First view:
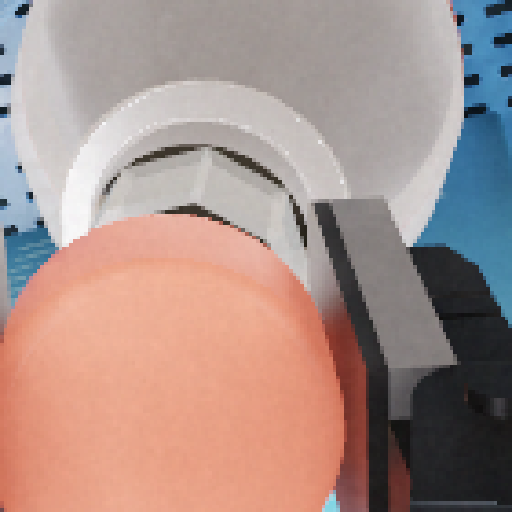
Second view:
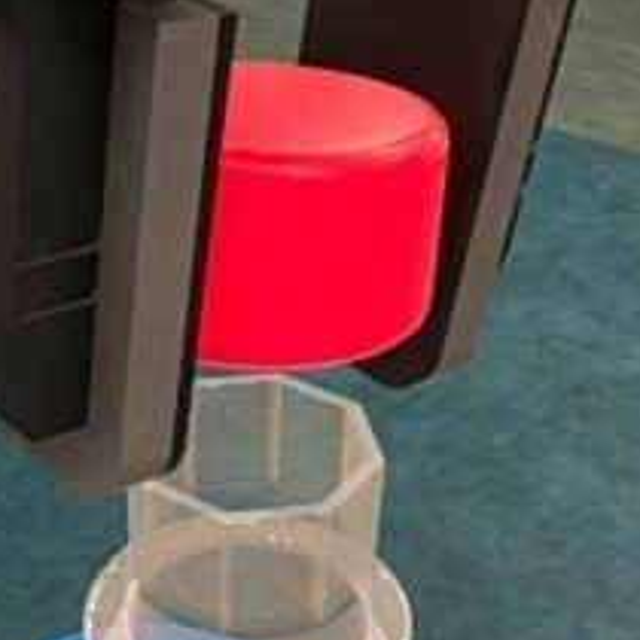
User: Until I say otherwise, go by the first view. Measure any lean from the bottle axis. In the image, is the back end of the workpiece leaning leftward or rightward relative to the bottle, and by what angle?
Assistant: Rightward, 5°

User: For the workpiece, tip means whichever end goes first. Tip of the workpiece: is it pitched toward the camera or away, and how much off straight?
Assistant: Away, 7°
